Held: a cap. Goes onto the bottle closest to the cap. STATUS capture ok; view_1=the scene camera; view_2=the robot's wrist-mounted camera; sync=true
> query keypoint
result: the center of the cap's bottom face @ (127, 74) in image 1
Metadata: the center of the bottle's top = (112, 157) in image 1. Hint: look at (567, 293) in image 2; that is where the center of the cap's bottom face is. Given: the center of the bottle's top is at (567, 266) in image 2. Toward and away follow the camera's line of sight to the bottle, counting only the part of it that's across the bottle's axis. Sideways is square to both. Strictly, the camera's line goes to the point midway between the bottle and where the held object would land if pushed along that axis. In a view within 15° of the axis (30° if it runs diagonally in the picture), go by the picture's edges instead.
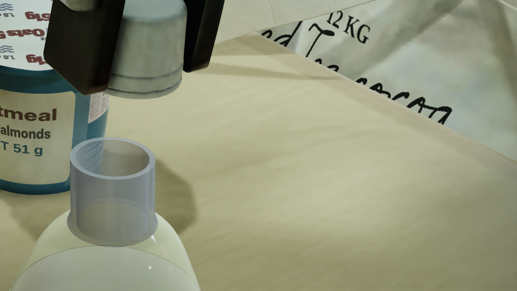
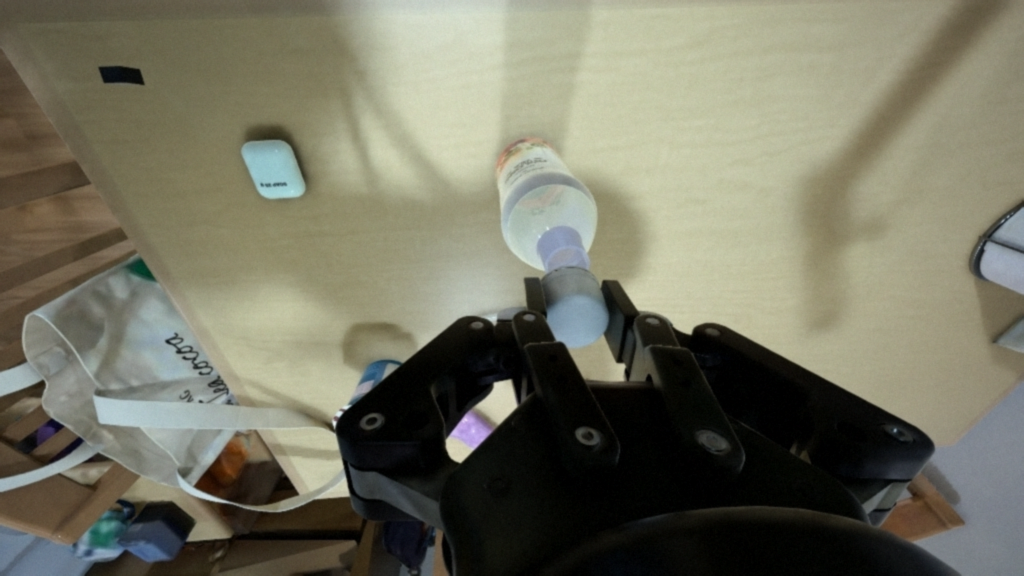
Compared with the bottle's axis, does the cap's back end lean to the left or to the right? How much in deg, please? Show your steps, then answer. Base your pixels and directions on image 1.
Leading end at (127, 74)
20 mm back along its center line: (136, 10)
If it were straight, that would be at (130, 10)
The difference has a component of 6.1 px to the right
At about 3.61 px/mm, that's 6.1 / 3.61 = 1.7 mm
Its back end leans asin(1.7 / 20) = 5° that way, so its leading end points to the left
So: 5 deg right
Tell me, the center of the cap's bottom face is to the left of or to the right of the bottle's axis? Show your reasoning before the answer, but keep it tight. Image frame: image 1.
Leading end at (127, 74), bottle at (112, 157)
Gap along the axis ≈ 25.2 mm
Pushed straight on, it lands at (124, 150)
Its miss has a component of 11.4 px to the right
Scale that way ≈ 3.44 px/mm
Offset = 11.4 / 3.44 = 3.3 mm
So: Right
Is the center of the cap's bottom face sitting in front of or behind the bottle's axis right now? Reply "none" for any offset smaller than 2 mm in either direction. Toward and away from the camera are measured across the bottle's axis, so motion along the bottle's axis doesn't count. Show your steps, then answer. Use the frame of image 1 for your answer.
Image 1: leading end at (127, 74), bottle at (112, 157)
Image 2: leading end at (567, 293), bottle at (567, 266)
Let g be the gap along the axis, d the offset away from image 1's camera, and s the offset to the right in image 1
s ≈ 3.3 mm
In image 1 it looks 23.9 mm out along the axis: 0.87 g + 0.5 d = 23.9
In image 2 it looks -5.2 mm across the axis (right is positive): -0.9 d - 0.43 s = -5.2
Solving: g = 25.1 mm, d = 4.2 mm
So: Behind
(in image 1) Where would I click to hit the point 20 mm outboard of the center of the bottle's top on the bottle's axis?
(115, 96)
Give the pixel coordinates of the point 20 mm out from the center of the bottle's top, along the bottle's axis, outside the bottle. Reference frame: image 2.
(575, 285)
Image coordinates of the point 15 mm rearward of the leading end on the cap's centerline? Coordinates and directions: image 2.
(571, 310)
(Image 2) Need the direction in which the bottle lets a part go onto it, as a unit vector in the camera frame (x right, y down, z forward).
[-0.07, -0.54, 0.84]
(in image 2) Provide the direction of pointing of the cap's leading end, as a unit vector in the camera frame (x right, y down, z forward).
[0.00, -0.50, 0.87]
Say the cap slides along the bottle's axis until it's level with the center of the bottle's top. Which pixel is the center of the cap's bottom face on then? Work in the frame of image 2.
(557, 268)
